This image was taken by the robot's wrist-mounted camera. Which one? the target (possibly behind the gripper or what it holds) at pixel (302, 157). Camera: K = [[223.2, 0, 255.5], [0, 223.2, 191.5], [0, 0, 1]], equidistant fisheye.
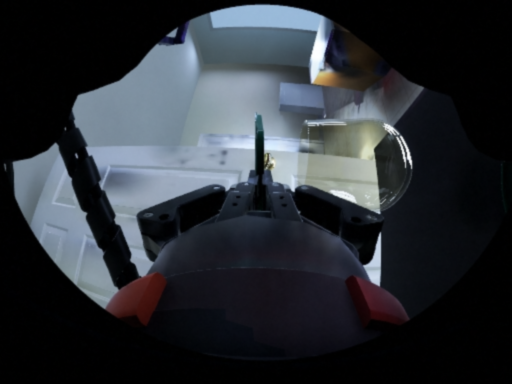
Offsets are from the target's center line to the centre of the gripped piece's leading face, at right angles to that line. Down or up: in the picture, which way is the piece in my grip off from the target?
down

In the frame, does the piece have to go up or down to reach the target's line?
It has to go up in the frame.

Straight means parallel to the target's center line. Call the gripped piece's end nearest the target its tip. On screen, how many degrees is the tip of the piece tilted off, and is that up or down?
4°, up

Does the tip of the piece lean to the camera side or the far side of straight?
It leans to the far side, by 4°.

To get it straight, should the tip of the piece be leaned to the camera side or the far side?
Lean it 4° to the camera side.
